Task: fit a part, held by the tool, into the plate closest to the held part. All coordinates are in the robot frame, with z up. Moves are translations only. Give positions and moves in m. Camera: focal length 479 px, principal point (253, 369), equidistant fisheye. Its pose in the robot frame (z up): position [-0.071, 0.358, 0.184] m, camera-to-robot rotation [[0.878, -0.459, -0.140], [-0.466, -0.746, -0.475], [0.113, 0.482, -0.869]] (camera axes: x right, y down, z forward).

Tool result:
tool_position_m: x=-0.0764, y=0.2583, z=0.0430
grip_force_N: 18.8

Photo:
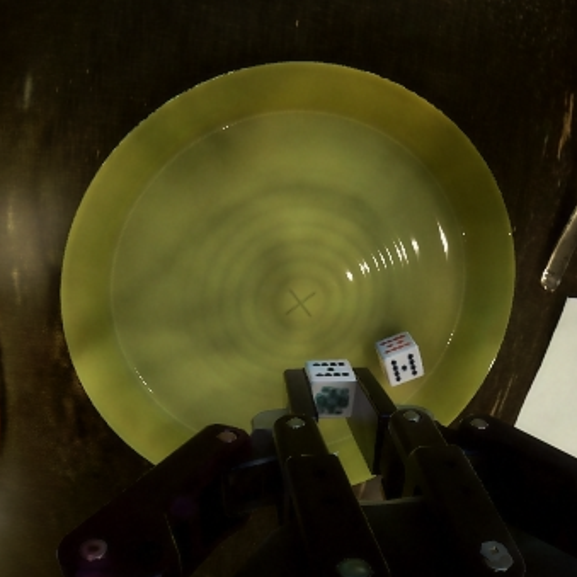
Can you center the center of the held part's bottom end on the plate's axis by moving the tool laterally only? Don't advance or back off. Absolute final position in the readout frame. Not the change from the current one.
x=-0.0715, y=0.2748, z=0.0430
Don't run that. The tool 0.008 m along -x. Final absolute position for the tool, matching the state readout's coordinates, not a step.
x=-0.0844, y=0.2583, z=0.0430
